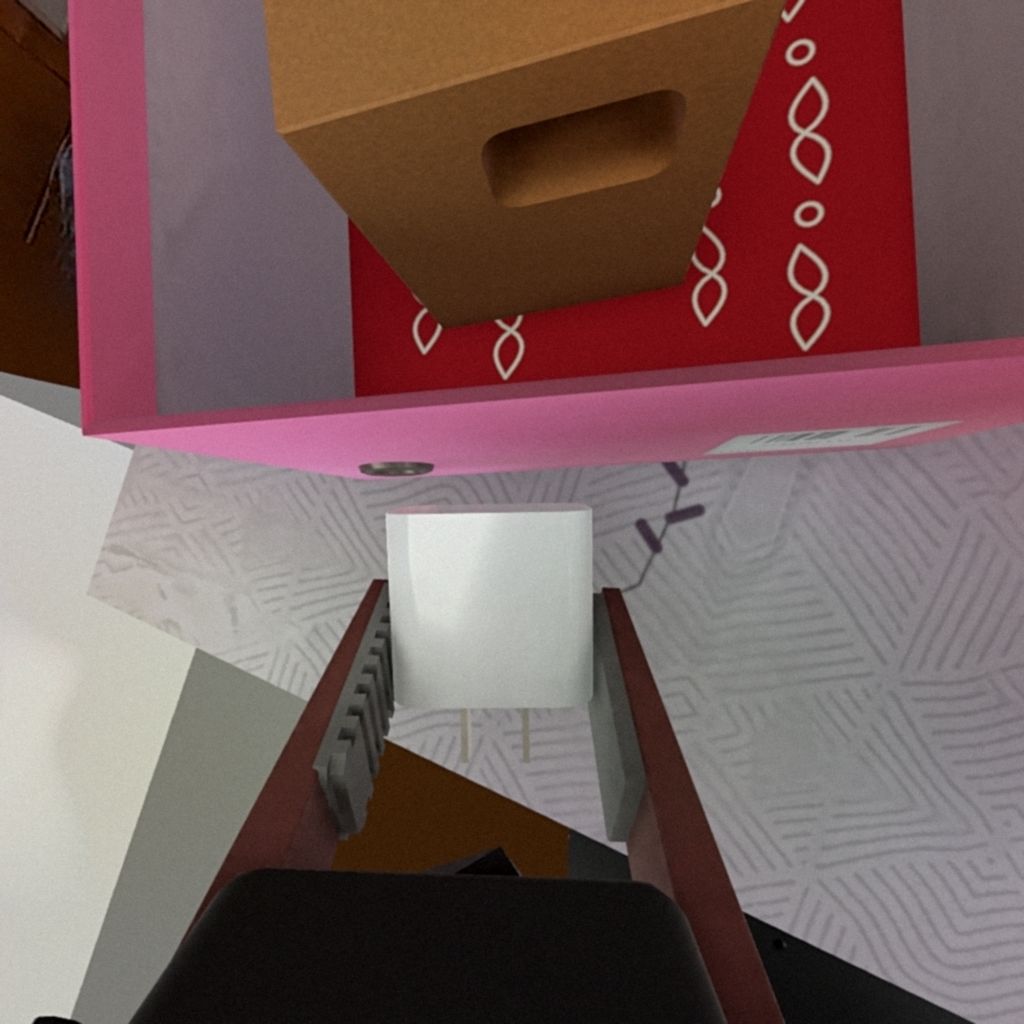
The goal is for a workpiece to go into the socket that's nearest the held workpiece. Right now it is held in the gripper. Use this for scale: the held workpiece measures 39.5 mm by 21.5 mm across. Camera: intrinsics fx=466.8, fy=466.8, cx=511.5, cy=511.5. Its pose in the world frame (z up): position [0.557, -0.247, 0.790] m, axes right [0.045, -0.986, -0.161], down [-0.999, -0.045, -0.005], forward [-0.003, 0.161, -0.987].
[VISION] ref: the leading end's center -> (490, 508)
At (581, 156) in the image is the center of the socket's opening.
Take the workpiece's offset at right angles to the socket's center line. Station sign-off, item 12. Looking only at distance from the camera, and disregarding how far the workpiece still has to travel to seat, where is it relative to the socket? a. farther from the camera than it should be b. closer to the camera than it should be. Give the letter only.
b
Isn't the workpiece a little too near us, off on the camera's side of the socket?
Yes
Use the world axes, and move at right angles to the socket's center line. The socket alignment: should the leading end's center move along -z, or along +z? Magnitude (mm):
-z, 6 mm
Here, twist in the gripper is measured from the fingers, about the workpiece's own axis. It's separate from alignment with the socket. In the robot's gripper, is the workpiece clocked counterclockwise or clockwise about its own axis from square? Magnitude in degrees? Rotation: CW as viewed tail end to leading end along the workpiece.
Counterclockwise, 1°
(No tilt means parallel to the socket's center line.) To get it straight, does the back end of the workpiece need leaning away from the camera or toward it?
Toward the camera
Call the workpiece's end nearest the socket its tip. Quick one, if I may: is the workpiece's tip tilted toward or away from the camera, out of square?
Toward
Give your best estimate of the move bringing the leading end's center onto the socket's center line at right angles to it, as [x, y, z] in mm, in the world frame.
[3.9, -25.5, -5.7]
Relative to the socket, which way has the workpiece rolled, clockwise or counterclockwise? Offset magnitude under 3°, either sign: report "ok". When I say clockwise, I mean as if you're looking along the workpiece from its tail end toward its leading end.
Clockwise
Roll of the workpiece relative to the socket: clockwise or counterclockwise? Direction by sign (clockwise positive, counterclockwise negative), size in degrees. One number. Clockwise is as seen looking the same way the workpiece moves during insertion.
9
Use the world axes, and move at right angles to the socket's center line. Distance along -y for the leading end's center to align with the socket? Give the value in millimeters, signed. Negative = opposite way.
26
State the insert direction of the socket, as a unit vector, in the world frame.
[0.99, 0.15, 0.00]
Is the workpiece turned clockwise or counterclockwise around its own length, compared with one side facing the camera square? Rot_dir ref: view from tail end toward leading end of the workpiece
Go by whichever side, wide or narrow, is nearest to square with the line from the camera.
Counterclockwise
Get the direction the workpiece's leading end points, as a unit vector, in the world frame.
[0.99, 0.05, 0.10]
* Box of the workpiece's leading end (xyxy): [376, 502, 597, 515]
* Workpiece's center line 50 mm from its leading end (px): (496, 743)
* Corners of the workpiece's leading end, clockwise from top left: (376, 515), (406, 505), (581, 502), (597, 511)
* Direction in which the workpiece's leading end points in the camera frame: [-0.02, -1.00, -0.09]
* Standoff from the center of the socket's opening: 71 mm
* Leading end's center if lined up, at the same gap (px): (618, 494)
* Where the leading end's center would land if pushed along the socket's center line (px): (454, 164)
